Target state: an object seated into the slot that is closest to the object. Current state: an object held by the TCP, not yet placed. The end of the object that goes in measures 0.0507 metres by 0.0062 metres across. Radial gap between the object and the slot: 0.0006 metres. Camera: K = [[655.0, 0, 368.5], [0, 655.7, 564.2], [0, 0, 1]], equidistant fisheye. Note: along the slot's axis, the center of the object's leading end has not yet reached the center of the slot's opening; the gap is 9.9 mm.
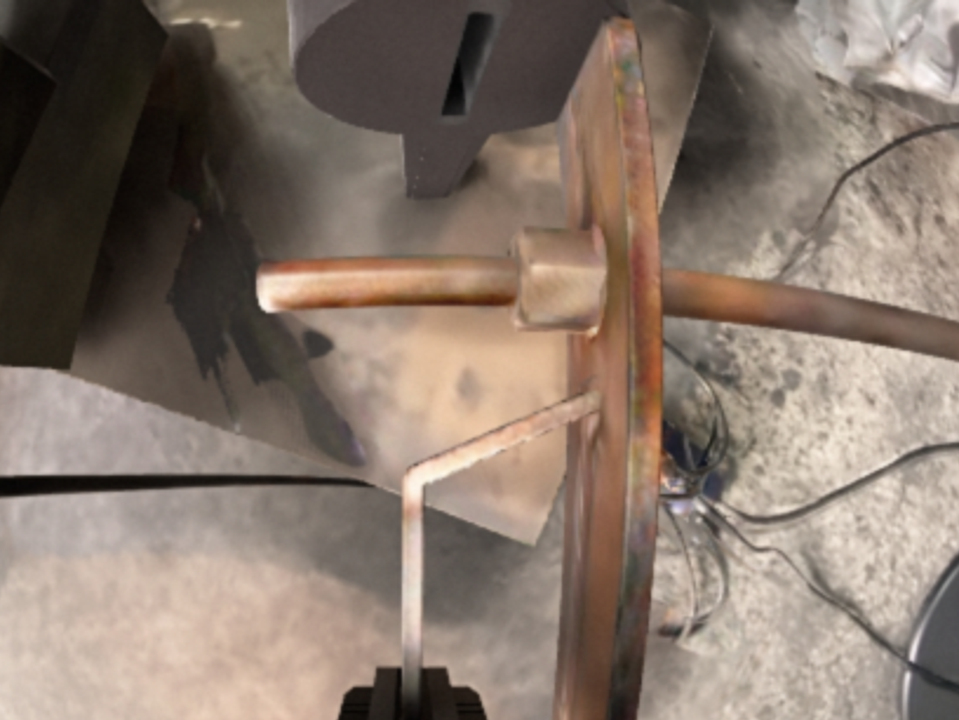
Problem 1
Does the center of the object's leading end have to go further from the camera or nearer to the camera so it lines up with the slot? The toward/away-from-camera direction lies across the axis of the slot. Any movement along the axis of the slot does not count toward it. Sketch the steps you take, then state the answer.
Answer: Leading end at [589, 75], slot at [468, 70]
Gap along the axis ≈ 9.9 mm
Pushed straight in, it lands at [582, 39]
Its miss has a component of 20.9 px nearer to the camera
Scale that way ≈ 2.08 px/mm
Offset = 20.9 / 2.08 = 10.0 mm
Answer: further
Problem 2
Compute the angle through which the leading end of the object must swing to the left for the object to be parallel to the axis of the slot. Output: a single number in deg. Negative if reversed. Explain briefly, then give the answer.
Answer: Leading end at [589, 75]
50 mm back along its center line: [608, 286]
If it were straight, that would be at [620, 287]
The difference has a component of 13.2 px to the left
At about 4.81 px/mm, that's 13.2 / 4.81 = 2.7 mm
Its tail end leans asin(2.7 / 50) = 3° that way, so its leading end points to the right
Answer: 3
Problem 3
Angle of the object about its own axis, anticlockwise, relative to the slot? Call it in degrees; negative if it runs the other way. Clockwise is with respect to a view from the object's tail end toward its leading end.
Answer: 5
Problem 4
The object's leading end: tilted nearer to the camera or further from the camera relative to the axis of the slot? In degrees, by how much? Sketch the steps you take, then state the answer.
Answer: If it were straight, the object would be seen about 61° from end-on
It's seen about 59° from end-on
Its tail end leans 61 - 59 = 2° nearer to the camera, so its leading end points further from the camera
Answer: further, 2 degrees
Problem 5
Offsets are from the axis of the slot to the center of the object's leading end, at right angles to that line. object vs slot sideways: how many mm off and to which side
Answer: 27.3 mm, right
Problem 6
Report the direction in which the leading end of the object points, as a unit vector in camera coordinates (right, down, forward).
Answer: [-0.01, -0.98, -0.20]
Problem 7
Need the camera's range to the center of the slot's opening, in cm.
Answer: 17.1 cm
